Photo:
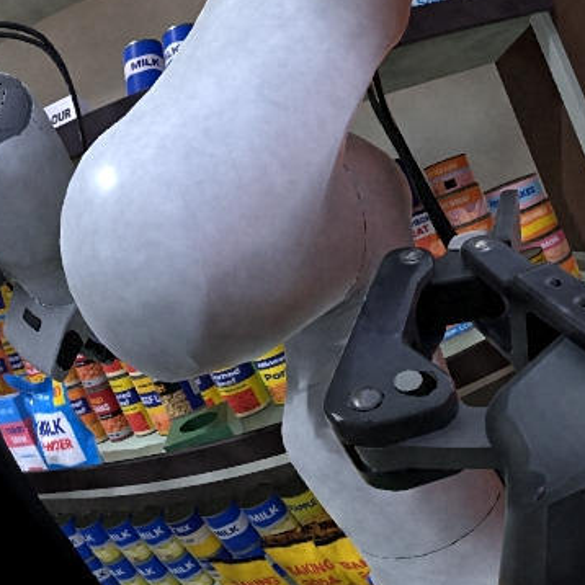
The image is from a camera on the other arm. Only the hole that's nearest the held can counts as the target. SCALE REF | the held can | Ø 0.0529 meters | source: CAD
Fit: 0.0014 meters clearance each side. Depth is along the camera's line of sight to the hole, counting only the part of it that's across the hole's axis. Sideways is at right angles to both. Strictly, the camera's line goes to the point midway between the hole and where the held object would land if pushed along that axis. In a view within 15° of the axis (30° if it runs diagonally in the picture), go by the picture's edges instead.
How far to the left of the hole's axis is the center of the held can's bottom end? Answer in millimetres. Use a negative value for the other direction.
5
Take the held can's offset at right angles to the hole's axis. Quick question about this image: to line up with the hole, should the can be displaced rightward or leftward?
It should be displaced rightward.
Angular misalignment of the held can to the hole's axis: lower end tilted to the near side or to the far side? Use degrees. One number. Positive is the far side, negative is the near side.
-7
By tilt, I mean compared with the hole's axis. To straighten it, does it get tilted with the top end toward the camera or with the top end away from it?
Top toward
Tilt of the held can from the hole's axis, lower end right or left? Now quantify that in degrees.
left, 2 degrees
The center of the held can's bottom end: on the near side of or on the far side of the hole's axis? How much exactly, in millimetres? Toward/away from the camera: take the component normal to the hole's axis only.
Hard to tell from this view: somewhere between 10 mm to the near side and 19 mm to the far side. I'd look again from closer, or from another side.
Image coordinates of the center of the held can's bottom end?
(189, 412)
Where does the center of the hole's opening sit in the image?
(198, 421)
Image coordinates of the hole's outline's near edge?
(202, 427)
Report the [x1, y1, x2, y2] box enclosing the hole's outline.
[179, 411, 218, 432]
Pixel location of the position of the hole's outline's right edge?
(217, 412)
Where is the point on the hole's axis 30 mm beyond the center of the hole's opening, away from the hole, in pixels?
(186, 399)
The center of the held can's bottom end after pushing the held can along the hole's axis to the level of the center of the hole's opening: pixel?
(195, 423)
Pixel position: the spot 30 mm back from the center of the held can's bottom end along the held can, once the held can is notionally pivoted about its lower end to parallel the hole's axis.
(176, 389)
